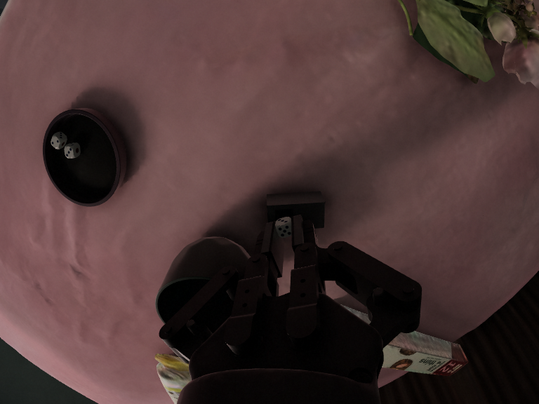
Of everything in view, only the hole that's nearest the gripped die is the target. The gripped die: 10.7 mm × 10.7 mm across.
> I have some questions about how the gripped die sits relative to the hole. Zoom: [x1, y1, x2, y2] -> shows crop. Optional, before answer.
[240, 150, 340, 250]
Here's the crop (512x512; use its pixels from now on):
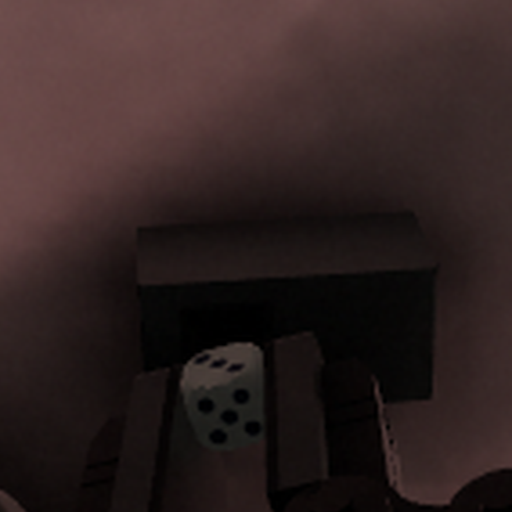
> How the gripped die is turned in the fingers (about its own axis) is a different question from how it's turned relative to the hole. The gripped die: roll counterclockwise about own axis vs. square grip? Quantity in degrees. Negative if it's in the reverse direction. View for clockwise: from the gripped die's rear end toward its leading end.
+1
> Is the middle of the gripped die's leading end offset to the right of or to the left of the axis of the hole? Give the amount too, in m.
0.0001 m left
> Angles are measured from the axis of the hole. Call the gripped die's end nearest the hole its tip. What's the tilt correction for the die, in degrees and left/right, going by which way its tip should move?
6° left
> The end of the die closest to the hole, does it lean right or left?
It leans right.
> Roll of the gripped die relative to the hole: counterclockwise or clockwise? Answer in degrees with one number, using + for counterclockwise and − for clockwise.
+17
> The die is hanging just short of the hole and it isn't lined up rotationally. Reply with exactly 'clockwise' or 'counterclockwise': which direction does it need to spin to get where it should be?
clockwise
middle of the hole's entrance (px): [228, 345]
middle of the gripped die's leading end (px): [232, 377]
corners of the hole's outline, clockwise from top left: [186, 312], [268, 307], [269, 377], [189, 382]
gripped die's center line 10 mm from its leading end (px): [229, 414]
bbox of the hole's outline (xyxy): [186, 307, 269, 382]
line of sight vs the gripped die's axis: 29 deg
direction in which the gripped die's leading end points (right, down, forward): [0.09, -0.42, 0.90]
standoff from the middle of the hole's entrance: 0.0085 m
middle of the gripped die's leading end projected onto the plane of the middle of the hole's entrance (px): [228, 346]
